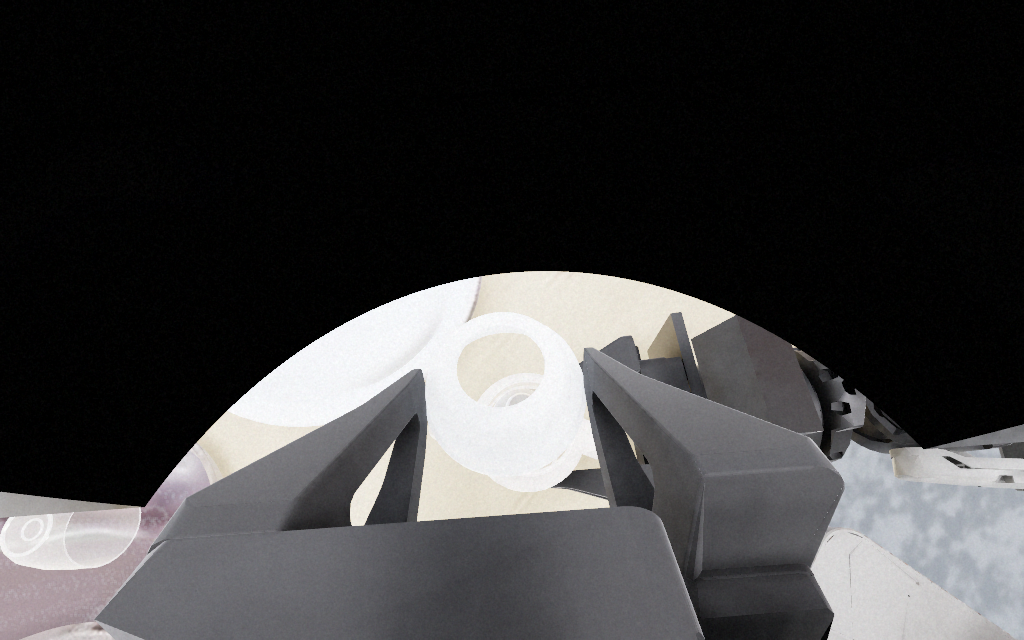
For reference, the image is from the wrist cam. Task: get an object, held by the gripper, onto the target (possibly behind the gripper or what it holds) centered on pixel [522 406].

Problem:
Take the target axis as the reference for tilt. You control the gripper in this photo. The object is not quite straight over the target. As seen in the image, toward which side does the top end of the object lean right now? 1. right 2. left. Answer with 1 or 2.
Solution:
2
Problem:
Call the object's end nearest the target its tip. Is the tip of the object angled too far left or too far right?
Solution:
Too far right
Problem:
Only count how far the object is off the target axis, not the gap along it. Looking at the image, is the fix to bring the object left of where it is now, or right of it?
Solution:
The fix is to bring it right.
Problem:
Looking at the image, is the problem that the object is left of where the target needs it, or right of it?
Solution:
It's left of it.
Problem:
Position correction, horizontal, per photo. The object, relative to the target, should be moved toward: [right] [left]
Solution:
Right
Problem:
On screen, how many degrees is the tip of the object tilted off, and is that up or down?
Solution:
8°, down
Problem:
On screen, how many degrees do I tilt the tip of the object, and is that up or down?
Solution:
8°, up
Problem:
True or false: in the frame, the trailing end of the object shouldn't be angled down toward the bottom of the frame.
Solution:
False
